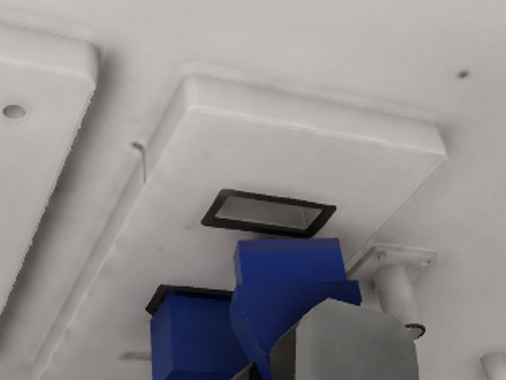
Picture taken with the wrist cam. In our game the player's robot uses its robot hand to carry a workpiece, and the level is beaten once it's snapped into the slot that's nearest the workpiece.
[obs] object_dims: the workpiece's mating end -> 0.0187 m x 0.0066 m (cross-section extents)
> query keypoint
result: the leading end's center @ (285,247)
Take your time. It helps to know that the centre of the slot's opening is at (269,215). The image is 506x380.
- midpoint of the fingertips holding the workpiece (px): (307,344)
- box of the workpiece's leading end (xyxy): [233, 237, 338, 257]
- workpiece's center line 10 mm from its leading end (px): (293,299)
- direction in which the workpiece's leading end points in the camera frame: [-0.09, -0.76, 0.64]
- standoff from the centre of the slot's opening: 6.7 mm
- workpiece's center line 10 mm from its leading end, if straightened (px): (294,297)
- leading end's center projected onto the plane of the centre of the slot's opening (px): (279,216)

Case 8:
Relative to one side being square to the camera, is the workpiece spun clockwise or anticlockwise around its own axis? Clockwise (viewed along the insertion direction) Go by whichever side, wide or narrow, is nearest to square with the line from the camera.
clockwise

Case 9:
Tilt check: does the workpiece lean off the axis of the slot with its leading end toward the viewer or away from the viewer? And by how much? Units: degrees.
3° toward

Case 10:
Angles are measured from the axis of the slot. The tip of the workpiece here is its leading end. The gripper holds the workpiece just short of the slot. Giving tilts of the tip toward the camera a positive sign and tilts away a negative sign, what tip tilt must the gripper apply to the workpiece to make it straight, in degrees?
-3°

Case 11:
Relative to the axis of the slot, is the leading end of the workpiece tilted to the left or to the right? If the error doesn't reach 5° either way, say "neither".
neither

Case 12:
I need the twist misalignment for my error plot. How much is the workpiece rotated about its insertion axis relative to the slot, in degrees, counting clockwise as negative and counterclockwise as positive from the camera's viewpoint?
16°

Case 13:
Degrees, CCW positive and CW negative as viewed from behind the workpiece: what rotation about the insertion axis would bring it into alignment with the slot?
-16°

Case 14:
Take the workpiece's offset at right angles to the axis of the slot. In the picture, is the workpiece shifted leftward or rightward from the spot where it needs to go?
It's shifted rightward.

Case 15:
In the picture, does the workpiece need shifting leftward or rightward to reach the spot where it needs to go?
It needs shifting leftward.

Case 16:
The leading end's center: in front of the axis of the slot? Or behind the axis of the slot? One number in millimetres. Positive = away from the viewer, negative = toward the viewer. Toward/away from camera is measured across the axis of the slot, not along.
+1.0
